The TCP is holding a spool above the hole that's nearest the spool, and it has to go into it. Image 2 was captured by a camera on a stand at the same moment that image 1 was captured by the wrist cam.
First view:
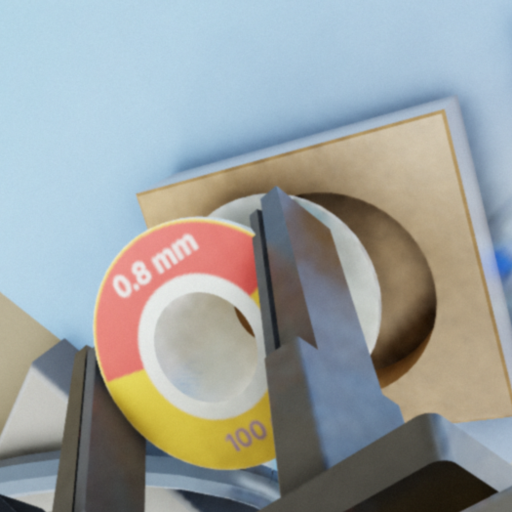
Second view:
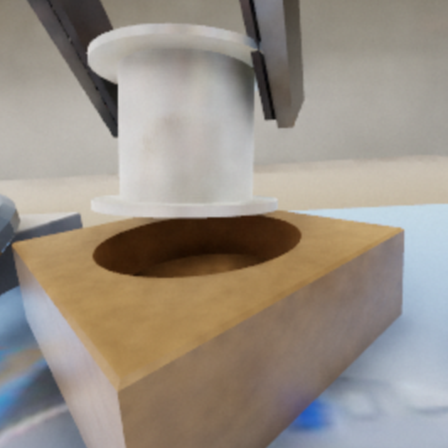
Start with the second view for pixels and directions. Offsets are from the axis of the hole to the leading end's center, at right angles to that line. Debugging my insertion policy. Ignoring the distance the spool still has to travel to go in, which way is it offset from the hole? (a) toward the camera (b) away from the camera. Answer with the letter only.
b

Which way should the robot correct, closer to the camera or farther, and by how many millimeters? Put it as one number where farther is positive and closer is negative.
-10.2 mm

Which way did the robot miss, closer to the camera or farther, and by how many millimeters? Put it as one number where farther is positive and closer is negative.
+10.2 mm

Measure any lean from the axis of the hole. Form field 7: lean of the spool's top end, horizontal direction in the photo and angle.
Right, 5°

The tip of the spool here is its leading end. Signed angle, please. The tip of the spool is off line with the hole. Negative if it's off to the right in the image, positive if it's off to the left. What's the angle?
5°

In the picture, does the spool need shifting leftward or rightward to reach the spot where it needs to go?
It needs shifting rightward.

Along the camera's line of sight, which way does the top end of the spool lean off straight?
Away from the camera
